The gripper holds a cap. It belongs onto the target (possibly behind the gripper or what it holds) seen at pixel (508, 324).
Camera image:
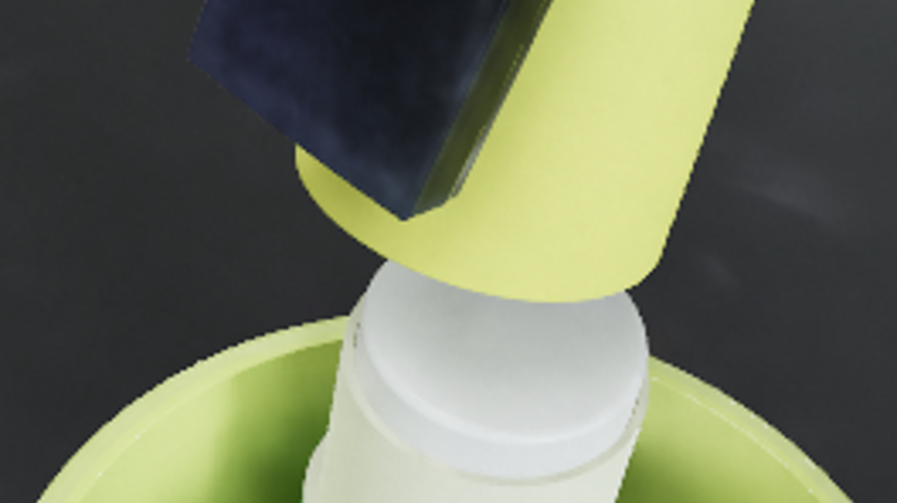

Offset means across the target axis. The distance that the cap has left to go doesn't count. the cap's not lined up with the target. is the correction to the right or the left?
to the right

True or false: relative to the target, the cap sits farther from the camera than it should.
True

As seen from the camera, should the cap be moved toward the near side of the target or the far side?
near

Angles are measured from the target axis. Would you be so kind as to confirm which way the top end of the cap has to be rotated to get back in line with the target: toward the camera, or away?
Toward

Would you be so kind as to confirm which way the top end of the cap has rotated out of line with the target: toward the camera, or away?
Away

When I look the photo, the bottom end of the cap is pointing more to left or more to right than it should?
left

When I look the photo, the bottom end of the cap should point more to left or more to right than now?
right
